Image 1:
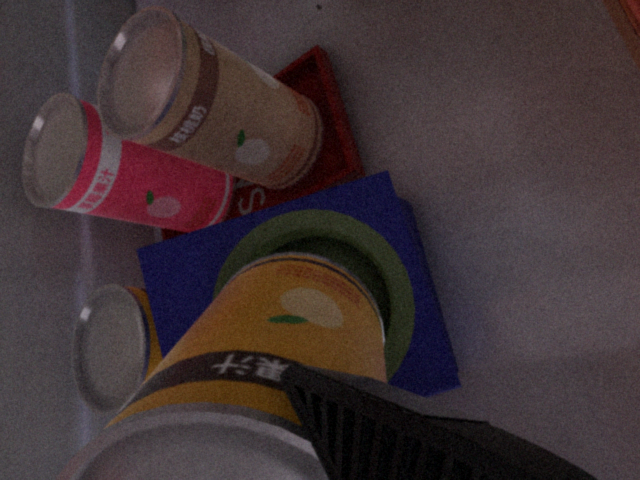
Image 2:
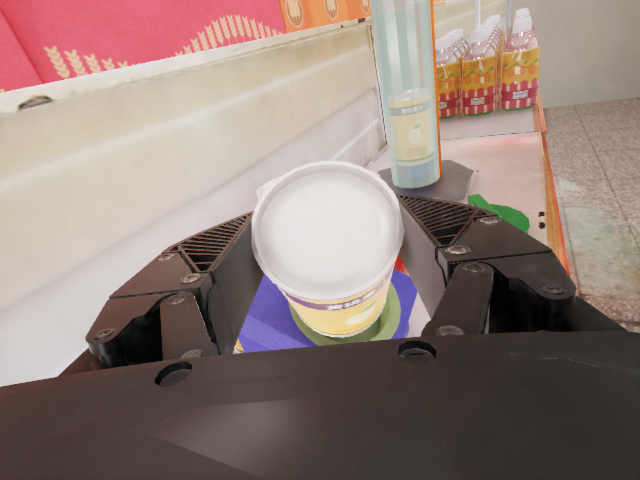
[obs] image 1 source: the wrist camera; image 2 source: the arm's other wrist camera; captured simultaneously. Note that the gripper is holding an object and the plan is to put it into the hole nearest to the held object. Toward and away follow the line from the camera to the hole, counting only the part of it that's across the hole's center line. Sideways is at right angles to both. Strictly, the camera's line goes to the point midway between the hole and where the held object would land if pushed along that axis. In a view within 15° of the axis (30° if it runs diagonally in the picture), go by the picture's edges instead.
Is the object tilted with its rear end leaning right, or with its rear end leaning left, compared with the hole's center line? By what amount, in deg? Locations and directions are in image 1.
Left, 1 degree

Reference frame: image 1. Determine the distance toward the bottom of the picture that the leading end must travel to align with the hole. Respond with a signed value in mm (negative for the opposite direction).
-9.5

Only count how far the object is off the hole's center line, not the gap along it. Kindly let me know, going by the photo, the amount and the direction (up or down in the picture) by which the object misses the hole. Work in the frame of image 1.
Down, 9.5 mm

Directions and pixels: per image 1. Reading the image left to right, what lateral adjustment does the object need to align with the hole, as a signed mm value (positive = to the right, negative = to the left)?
+3.6 mm

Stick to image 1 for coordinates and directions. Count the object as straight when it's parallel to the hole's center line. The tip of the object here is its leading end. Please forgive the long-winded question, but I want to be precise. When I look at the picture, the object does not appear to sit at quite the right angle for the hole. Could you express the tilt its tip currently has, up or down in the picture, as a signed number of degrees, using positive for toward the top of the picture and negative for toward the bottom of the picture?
+22°

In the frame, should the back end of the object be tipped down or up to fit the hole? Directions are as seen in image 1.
up

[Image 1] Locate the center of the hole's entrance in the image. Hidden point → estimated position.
[311, 309]

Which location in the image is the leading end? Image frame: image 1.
[296, 336]

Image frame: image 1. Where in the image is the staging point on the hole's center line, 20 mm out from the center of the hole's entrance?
[306, 308]

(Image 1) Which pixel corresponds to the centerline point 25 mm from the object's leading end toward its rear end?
[284, 371]

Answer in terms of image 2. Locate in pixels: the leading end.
[338, 288]

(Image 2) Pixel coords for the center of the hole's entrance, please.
[345, 298]

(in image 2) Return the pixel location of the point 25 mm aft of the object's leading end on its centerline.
[336, 276]

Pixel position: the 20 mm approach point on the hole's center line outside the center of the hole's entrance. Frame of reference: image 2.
[352, 283]

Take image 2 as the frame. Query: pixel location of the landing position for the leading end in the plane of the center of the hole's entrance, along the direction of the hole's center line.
[332, 303]

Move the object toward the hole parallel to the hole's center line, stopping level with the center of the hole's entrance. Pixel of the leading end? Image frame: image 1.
[302, 333]

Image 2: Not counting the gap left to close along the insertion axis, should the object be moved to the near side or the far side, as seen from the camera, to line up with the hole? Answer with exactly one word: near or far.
far

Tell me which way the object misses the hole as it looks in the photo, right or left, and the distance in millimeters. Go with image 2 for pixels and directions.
Left, 6.6 millimeters

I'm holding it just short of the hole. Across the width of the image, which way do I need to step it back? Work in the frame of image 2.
To the right.
